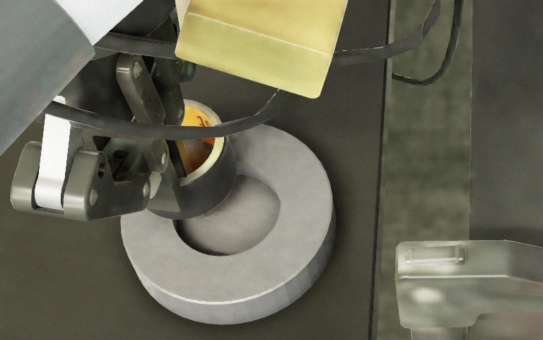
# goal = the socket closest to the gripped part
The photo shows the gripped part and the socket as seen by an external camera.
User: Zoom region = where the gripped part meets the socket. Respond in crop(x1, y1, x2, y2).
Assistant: crop(40, 10, 350, 320)
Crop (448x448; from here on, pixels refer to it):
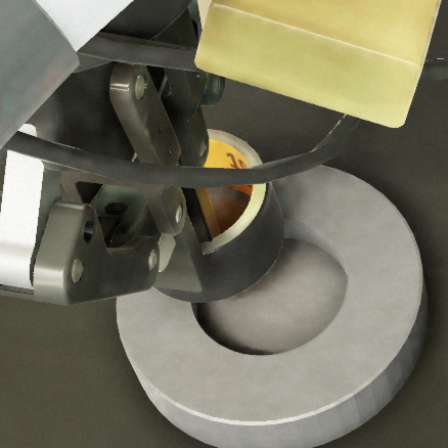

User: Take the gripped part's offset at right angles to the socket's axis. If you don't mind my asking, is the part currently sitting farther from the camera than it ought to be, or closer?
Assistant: farther

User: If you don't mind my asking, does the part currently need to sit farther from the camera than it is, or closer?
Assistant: closer

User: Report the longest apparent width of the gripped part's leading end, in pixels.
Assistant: 153 px

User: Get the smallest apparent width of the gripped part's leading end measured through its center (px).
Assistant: 123 px

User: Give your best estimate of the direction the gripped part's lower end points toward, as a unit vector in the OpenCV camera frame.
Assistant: [0.16, 0.56, 0.81]

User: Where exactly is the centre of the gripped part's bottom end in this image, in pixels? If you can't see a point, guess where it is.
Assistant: [209, 238]

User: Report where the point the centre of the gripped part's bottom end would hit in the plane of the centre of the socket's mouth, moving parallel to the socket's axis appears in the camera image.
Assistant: [210, 240]

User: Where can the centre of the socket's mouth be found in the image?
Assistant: [267, 285]

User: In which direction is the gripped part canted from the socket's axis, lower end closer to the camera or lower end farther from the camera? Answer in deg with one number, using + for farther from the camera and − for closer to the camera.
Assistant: -1

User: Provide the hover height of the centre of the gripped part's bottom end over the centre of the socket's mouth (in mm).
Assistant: 1.5 mm
